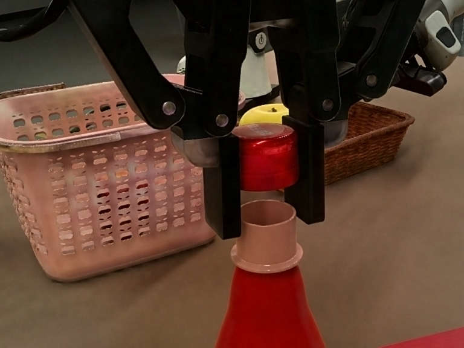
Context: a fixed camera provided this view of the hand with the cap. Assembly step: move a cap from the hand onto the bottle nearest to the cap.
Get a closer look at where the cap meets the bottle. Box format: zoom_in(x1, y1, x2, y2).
zoom_in(200, 120, 340, 260)
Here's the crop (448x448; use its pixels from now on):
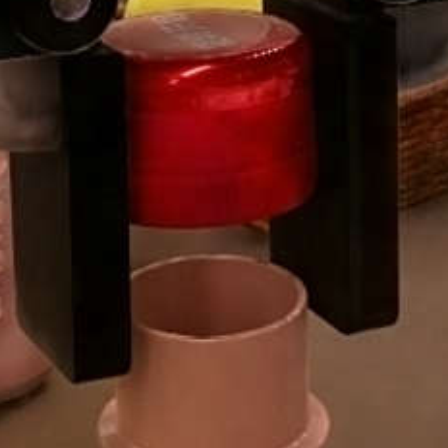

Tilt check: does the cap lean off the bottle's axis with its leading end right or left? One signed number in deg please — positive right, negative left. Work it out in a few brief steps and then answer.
Leading end at (198, 189)
10 mm back along its center line: (194, 108)
If it were straight, that would be at (197, 109)
The difference has a component of 2.3 px left
At about 8.55 px/mm, that's 2.3 / 8.55 = 0.3 mm
Its rear end leans asin(0.3 / 10) = 2° that way, so its leading end points right
So: 2

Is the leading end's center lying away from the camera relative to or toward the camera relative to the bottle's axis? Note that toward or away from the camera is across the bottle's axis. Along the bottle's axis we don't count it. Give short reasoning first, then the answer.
Leading end at (198, 189), bottle at (209, 294)
Gap along the axis ≈ 12.8 mm
Pushed straight on, it lands at (201, 287)
Its miss has a component of 7.3 px away from the camera
Scale that way ≈ 3.57 px/mm
Offset = 7.3 / 3.57 = 2.0 mm
So: Away

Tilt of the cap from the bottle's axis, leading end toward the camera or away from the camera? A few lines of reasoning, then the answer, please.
Leading end at (198, 189)
10 mm back along its center line: (194, 108)
If it were straight, that would be at (197, 109)
The difference has a component of 1.9 px away from the camera
At about 2.96 px/mm, that's 1.9 / 2.96 = 0.6 mm
Its rear end leans asin(0.6 / 10) = 3° that way, so its leading end points toward the camera
So: Toward

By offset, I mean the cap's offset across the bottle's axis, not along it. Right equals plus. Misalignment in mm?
-0.9 mm

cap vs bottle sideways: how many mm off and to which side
0.9 mm, left
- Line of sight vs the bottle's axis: 65 deg
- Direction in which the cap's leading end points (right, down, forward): [0.07, 0.95, 0.31]
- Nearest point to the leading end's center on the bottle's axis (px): (206, 195)
